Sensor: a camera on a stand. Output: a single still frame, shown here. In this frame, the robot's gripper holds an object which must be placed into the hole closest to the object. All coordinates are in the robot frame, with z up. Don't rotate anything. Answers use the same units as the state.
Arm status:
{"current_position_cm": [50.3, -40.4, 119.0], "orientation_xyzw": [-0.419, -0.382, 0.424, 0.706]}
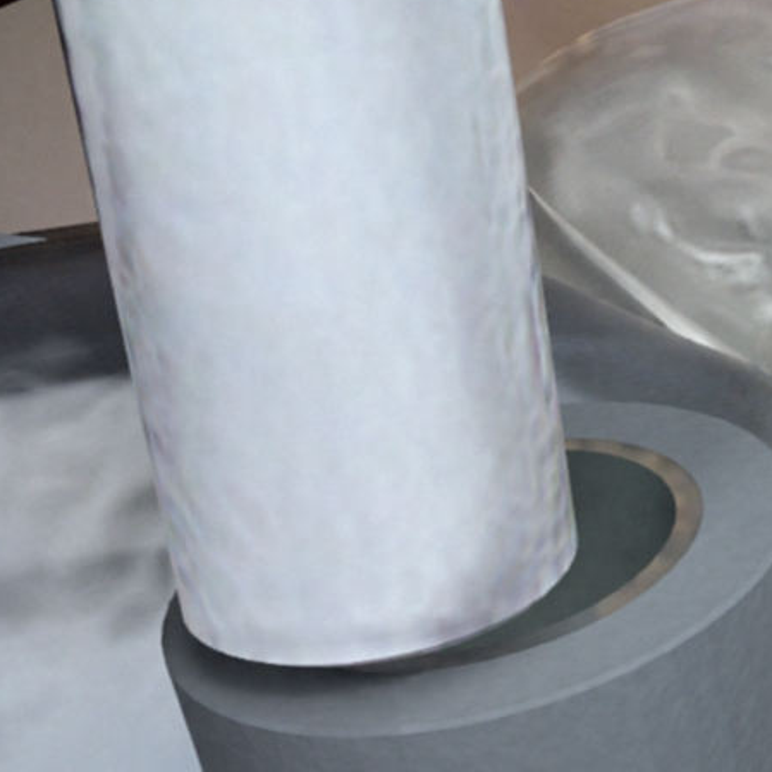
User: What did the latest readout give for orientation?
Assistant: [-0.419, -0.382, 0.424, 0.706]

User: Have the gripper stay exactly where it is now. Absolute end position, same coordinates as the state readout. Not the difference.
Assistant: [50.3, -40.4, 119.0]
